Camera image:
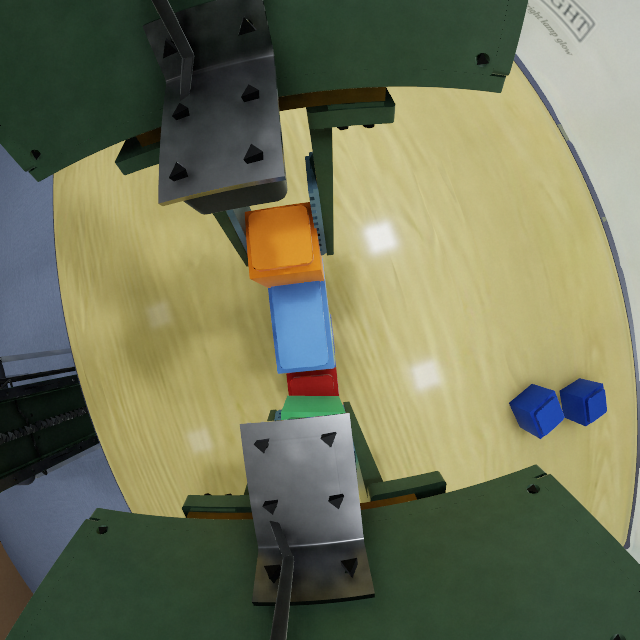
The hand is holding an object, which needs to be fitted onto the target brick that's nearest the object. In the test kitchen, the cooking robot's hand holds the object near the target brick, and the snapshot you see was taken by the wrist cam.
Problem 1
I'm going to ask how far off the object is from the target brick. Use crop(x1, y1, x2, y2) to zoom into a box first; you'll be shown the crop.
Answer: crop(230, 350, 370, 490)
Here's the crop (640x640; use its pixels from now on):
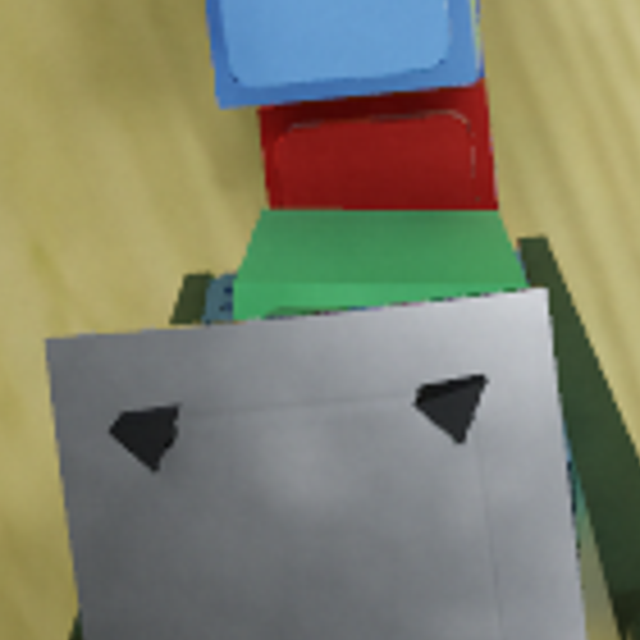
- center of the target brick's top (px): (379, 218)
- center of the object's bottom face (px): (379, 323)
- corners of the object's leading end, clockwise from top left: (260, 207), (499, 209), (494, 431), (262, 430)
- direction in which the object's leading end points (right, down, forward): [-0.02, 0.02, 1.00]
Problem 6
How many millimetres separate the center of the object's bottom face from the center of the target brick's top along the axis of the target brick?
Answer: Unclear when looking along the axis: roughly 1 to 22 mm. A side view would settle it.
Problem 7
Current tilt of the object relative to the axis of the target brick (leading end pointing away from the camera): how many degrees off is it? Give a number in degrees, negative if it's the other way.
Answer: 2
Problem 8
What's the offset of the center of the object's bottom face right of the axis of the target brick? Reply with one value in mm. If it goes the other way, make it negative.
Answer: 3.6
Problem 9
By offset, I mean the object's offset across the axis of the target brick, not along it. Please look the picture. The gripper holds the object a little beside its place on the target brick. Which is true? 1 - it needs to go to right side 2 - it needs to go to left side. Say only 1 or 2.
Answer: 2
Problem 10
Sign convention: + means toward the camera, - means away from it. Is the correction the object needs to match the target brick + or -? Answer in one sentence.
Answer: The correction is +.
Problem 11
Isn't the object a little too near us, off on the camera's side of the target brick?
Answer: No
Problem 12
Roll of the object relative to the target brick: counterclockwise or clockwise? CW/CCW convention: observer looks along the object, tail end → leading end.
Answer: clockwise
